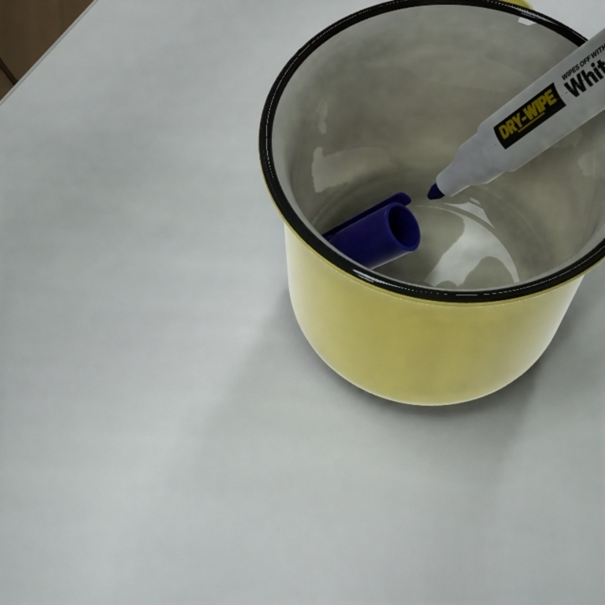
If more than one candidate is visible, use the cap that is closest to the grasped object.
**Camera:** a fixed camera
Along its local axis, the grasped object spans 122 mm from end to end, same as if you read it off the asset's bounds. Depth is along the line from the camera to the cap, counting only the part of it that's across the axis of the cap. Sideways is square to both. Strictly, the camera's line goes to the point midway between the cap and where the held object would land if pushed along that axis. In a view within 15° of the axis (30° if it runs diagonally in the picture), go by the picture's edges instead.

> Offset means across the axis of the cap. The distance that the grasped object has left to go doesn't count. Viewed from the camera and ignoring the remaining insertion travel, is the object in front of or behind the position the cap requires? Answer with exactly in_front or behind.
in_front
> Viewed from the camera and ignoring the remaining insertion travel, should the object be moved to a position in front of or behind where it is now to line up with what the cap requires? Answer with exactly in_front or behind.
behind
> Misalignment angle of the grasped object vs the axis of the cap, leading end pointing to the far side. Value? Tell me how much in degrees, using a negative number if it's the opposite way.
7
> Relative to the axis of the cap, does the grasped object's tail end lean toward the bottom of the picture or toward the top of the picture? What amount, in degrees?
up, 7 degrees
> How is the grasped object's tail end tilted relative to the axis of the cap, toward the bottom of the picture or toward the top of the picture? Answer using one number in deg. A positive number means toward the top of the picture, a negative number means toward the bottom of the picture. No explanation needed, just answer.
7
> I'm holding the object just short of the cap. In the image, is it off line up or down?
up
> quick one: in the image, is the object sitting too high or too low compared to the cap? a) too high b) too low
a
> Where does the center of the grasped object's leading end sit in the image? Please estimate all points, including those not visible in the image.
(428, 197)
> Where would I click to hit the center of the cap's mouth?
(403, 226)
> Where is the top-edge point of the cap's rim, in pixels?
(393, 206)
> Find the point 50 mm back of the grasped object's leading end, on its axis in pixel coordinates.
(562, 99)
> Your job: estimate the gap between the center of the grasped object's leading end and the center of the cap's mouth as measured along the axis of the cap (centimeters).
1.31 cm
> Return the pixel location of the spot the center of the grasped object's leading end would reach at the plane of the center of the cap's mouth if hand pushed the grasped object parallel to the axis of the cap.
(394, 214)
